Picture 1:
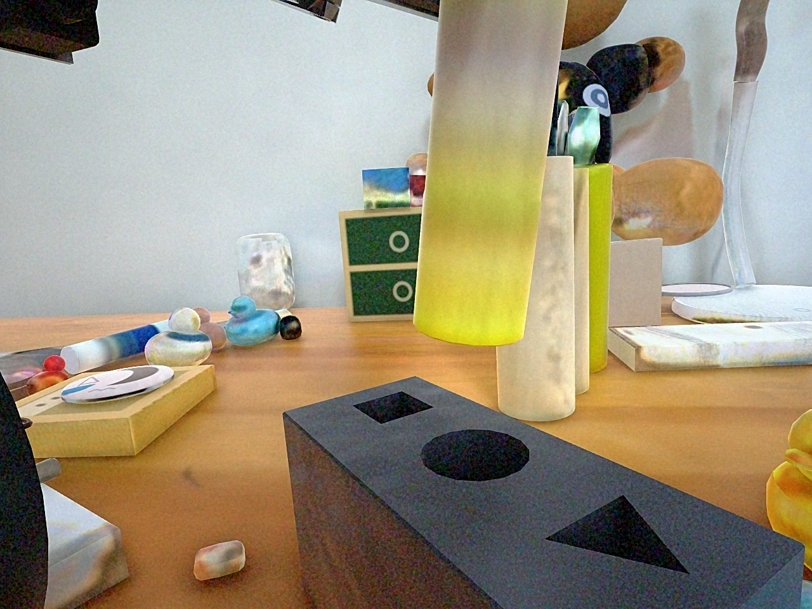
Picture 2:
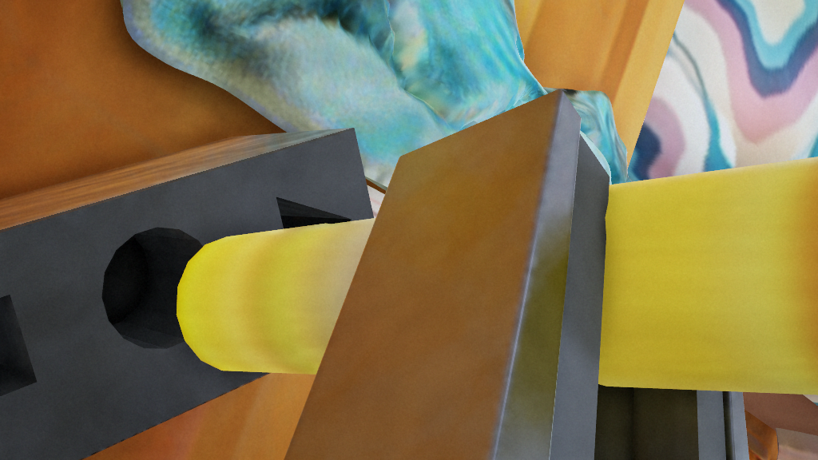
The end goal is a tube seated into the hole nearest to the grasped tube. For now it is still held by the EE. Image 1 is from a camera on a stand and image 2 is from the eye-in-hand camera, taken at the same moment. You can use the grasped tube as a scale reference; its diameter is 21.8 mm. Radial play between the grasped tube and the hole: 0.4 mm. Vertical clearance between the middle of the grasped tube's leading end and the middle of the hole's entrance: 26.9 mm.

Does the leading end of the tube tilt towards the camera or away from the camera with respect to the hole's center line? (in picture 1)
Away

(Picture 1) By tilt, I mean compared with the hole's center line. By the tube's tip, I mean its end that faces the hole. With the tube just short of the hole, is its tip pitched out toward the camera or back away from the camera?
Back away from the camera

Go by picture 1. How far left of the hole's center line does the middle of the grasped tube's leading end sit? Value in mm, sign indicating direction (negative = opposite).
0

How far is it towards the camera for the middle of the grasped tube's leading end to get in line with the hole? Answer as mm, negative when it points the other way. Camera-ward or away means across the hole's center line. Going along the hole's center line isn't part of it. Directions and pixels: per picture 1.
0
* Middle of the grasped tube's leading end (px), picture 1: (467, 329)
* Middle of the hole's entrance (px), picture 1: (474, 452)
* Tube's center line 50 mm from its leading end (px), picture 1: (496, 60)
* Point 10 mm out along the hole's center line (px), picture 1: (472, 408)
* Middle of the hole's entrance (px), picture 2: (161, 288)
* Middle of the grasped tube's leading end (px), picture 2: (233, 303)
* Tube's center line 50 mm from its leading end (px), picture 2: (458, 293)
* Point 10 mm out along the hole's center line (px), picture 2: (186, 293)
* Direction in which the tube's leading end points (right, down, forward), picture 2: [-0.71, 0.08, 0.70]
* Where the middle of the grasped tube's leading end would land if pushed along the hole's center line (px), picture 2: (163, 289)
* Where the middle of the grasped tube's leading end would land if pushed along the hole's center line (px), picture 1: (473, 453)

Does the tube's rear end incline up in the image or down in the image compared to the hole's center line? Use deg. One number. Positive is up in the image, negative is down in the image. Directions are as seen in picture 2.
8

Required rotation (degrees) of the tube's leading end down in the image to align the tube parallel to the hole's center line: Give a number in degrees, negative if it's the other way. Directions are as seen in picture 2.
-8
